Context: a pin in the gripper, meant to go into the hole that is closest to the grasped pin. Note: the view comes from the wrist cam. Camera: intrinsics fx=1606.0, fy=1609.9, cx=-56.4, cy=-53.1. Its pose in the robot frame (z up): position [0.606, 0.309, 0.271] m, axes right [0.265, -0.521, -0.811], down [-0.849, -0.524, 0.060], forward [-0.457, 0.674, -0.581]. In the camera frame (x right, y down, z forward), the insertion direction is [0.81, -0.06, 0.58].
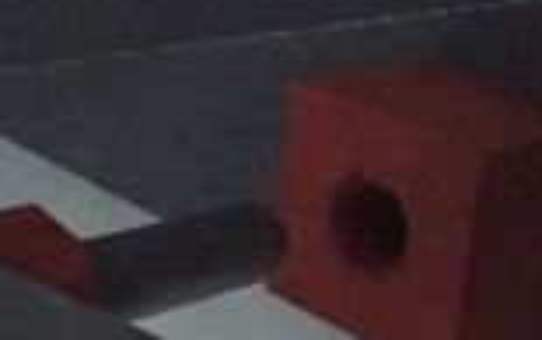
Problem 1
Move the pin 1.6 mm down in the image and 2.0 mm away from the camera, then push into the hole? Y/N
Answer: No. That move goes the wrong way. Tilt the pin's rear end 12.8° away from the camera, pivoting on its leading end. Shift the pin 1.6 mm down in the image and 2.0 mm toward the camera. Then guide it straight in.

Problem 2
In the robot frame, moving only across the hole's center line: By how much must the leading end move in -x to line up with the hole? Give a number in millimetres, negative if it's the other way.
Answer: -0.5

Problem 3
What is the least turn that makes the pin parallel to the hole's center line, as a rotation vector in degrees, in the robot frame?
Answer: [-9, -9, 0]

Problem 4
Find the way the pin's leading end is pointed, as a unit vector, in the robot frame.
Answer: [-0.16, 0.16, -0.97]

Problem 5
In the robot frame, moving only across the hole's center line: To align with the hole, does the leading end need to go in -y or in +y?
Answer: -y
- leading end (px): (266, 237)
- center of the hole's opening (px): (365, 226)
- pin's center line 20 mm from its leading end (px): (180, 260)
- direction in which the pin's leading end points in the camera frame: [0.67, -0.01, 0.74]
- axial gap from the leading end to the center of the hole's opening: 16.4 mm
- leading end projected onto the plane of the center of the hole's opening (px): (350, 217)
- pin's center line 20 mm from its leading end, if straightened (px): (152, 264)
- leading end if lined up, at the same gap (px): (280, 247)
